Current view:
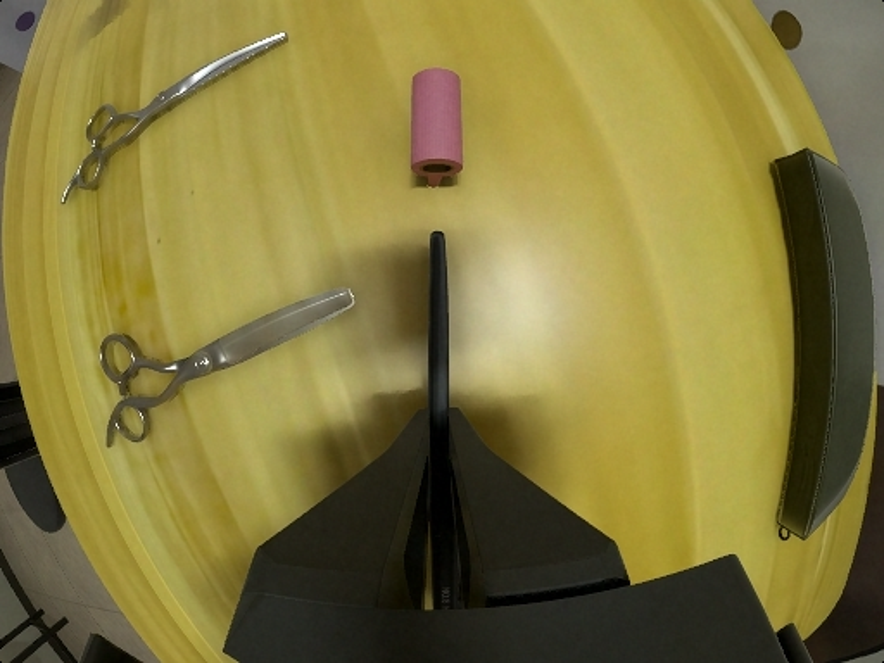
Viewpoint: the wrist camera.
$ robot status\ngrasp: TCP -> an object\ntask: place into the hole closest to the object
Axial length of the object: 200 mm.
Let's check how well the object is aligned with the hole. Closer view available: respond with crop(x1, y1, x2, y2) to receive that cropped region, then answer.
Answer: crop(310, 110, 600, 400)
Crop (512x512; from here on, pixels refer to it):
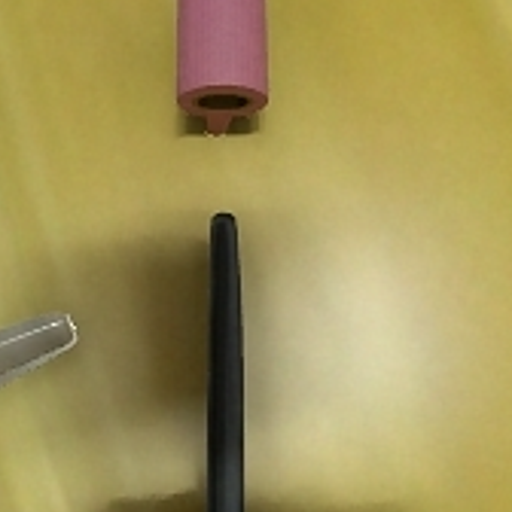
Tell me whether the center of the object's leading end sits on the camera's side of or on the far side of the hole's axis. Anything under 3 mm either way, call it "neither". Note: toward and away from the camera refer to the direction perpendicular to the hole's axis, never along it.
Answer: Camera's side
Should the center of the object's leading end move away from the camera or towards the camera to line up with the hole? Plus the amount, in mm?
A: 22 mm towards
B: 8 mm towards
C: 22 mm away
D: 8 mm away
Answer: D
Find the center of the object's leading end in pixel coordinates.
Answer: (223, 212)
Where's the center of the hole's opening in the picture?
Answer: (222, 102)
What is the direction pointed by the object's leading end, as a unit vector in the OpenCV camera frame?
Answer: [0.00, -1.00, -0.04]
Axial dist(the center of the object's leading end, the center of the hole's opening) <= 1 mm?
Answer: No
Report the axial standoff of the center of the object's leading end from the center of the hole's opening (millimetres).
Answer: 24
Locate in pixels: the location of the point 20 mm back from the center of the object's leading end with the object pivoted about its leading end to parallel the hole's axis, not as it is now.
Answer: (224, 325)
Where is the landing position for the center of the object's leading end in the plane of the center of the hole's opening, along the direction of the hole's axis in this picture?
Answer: (222, 86)
